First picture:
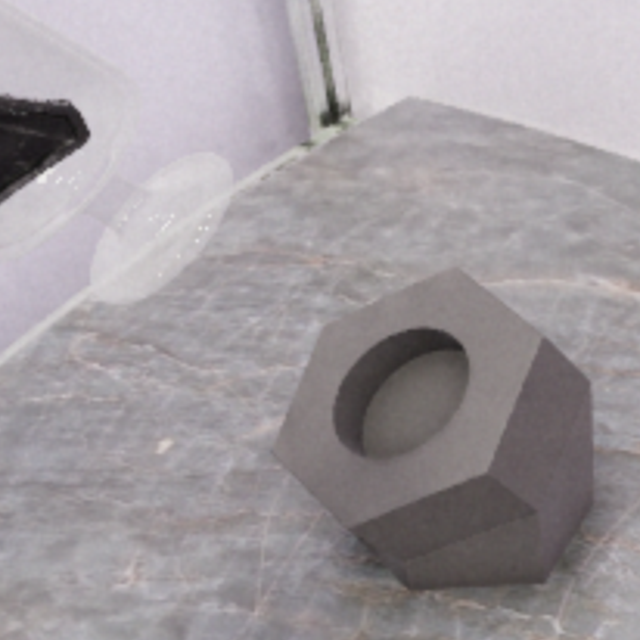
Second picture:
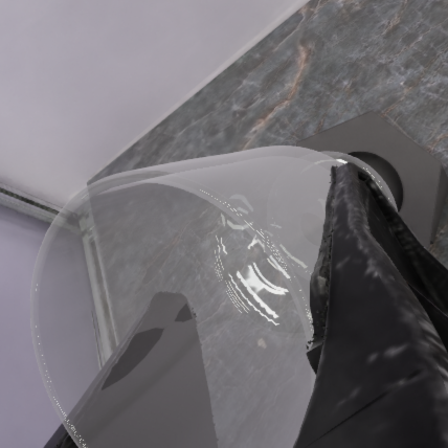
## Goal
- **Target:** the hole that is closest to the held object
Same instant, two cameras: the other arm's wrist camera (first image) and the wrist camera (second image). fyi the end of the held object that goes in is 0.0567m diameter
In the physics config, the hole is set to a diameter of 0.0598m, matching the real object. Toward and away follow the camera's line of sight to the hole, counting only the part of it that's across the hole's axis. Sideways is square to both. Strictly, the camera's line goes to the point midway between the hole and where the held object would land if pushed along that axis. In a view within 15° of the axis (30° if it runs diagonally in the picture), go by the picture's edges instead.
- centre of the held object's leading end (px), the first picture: (165, 230)
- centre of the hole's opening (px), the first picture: (399, 392)
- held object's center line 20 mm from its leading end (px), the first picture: (117, 202)
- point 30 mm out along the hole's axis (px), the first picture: (355, 361)
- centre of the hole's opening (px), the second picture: (360, 193)
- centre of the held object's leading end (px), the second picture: (330, 218)
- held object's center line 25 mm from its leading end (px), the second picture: (310, 233)
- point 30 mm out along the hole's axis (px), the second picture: (354, 197)
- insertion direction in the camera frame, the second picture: [0.28, 0.00, 0.96]
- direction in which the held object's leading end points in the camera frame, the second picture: [0.39, -0.07, 0.92]
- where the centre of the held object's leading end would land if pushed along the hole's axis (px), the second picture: (367, 187)
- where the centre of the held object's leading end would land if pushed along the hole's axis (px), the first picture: (411, 397)
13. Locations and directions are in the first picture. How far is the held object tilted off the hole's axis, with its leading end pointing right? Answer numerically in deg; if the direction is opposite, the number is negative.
1
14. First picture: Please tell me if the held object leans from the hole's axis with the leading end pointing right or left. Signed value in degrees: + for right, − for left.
1
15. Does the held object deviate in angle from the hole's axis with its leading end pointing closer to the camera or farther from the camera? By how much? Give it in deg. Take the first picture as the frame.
8 deg closer
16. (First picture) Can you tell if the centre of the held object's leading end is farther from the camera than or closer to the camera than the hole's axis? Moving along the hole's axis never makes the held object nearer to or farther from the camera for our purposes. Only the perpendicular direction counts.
closer
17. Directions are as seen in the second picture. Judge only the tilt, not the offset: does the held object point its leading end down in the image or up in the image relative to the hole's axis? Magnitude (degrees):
4 deg up
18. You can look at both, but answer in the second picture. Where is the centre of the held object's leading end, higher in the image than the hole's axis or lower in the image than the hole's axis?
higher
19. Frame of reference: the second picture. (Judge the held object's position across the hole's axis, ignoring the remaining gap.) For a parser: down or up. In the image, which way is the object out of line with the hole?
up
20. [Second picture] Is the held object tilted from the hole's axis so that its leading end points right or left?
right
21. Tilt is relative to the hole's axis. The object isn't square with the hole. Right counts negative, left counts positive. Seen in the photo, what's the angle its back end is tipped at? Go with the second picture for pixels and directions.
7°
